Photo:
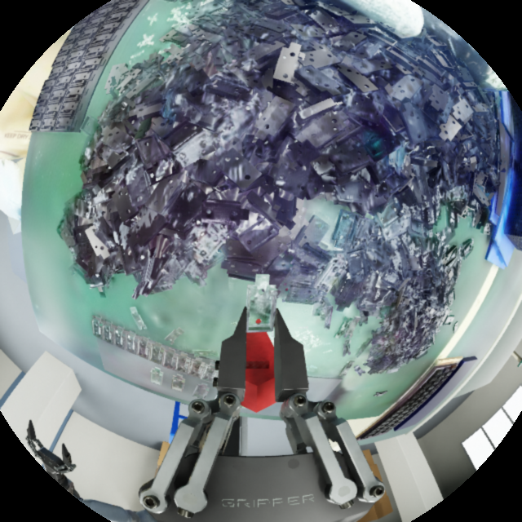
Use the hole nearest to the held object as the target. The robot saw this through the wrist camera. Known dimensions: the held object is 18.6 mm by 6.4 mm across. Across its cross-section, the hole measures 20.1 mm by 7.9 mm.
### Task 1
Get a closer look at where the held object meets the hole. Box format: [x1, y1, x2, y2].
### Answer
[180, 260, 330, 410]
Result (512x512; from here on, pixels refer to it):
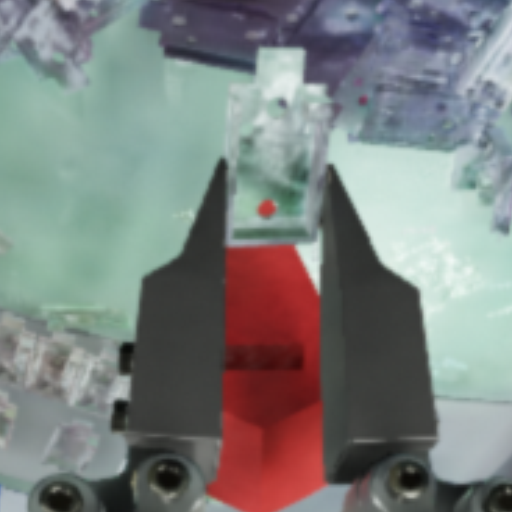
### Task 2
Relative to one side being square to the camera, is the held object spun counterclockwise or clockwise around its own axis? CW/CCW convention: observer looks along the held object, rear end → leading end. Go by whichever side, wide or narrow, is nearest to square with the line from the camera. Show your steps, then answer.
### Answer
Across its leading end, its midline runs from (220, 239) to (313, 236)
Square to the camera, that would run from (220, 233) to (314, 242)
So it's rolled about 15° counterclockwise
So: counterclockwise
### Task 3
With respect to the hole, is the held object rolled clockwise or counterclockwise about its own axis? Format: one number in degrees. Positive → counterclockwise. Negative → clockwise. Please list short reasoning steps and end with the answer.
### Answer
Across its leading end, its midline runs from (220, 239) to (313, 236)
Matched to the hole, that would run from (220, 235) to (314, 240)
So it's rolled about 10° counterclockwise
So: 10
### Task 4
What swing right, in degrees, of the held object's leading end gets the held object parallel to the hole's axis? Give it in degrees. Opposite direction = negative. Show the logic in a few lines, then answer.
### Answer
Leading end at (267, 238)
30 mm back along its center line: (281, 92)
If it were straight, that would be at (271, 105)
The difference has a component of 9.8 px right
At about 5.58 px/mm, that's 9.8 / 5.58 = 1.8 mm
Its rear end leans asin(1.8 / 30) = 3° that way, so its leading end points left
So: 3
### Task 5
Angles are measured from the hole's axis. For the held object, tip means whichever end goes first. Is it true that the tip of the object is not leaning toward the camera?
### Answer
No
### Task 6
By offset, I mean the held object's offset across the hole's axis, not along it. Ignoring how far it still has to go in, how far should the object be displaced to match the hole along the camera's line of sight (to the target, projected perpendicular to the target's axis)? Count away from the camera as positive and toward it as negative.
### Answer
-3.1 mm
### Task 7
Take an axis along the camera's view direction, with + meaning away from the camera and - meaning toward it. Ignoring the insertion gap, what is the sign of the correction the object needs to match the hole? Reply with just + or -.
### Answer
-
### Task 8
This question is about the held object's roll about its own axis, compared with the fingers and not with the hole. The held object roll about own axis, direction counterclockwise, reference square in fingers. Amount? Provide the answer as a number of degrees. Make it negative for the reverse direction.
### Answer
10
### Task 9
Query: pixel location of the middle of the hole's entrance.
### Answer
(260, 356)
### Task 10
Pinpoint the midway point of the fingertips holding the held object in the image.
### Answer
(271, 164)
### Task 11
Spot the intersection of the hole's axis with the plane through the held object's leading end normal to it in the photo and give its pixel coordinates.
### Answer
(262, 248)
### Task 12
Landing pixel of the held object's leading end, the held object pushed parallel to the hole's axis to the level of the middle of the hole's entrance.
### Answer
(264, 346)
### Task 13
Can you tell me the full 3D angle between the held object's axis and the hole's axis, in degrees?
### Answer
13
